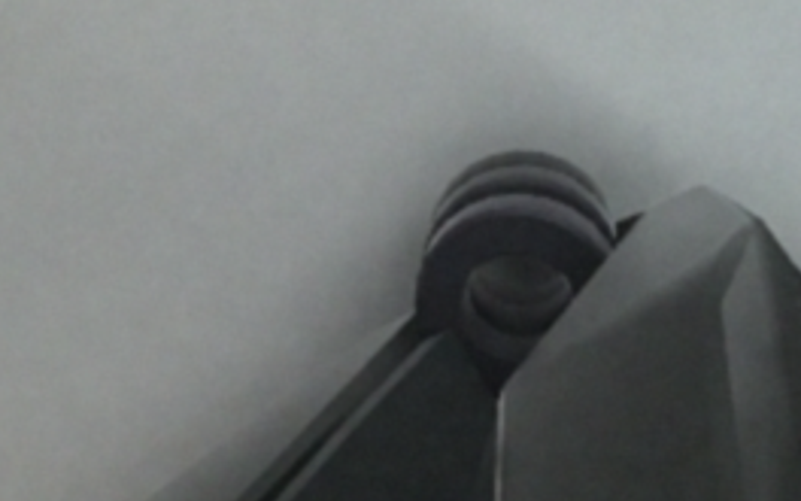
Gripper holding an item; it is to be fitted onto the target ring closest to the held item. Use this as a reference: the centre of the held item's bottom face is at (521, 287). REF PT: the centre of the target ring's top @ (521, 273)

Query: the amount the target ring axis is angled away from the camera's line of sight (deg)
21.6
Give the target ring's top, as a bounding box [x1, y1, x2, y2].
[422, 177, 620, 366]
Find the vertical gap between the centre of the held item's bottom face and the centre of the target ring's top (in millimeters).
1.7
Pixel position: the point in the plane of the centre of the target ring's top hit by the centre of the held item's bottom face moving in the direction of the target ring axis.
(522, 273)
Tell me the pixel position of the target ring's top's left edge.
(420, 266)
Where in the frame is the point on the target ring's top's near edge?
(528, 177)
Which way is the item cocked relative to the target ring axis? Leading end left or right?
right
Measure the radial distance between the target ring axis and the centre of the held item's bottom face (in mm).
0.1
